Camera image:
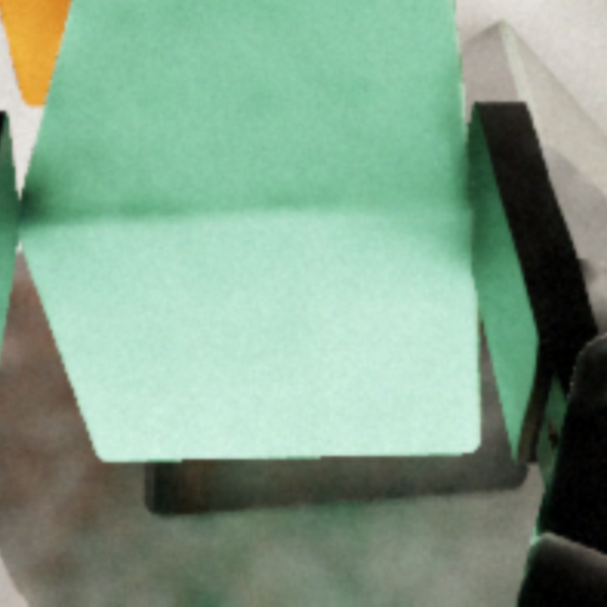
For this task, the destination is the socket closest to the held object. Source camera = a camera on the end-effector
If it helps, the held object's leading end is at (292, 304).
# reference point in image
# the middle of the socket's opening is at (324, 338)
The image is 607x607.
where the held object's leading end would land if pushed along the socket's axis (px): (299, 365)
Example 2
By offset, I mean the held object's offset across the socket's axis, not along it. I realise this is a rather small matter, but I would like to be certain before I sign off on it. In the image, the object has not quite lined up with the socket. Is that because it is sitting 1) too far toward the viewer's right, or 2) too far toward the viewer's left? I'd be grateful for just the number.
2
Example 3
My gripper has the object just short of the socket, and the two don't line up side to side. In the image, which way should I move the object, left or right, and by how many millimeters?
Right, 5.0 mm
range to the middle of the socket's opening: 23.9 cm
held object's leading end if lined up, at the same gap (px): (319, 276)
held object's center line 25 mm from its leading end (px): (271, 213)
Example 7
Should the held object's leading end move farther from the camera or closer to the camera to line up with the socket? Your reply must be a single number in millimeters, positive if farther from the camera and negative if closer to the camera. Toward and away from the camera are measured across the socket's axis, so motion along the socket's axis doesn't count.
4.9
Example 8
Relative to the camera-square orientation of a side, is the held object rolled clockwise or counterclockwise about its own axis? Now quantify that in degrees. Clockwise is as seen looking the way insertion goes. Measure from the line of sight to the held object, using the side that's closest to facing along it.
14.5° clockwise
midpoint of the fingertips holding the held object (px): (241, 134)
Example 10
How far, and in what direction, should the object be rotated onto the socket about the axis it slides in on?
5.2 degrees counterclockwise
